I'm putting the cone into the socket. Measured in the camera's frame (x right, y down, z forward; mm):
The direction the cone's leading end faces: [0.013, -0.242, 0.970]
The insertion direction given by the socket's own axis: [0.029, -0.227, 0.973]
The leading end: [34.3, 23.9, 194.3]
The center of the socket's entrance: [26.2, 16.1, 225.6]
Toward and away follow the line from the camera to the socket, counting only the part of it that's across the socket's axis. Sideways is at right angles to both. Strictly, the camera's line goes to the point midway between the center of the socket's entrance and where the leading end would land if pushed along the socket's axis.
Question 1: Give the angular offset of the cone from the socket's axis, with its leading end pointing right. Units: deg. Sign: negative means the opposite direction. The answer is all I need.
-1
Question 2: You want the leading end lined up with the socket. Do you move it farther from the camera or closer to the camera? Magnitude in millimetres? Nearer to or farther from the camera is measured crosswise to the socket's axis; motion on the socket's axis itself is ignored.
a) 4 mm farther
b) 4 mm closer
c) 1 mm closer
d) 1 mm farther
b
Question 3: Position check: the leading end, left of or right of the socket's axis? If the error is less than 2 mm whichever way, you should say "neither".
right
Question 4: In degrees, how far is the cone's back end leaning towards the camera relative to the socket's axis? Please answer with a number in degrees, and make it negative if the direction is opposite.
-1
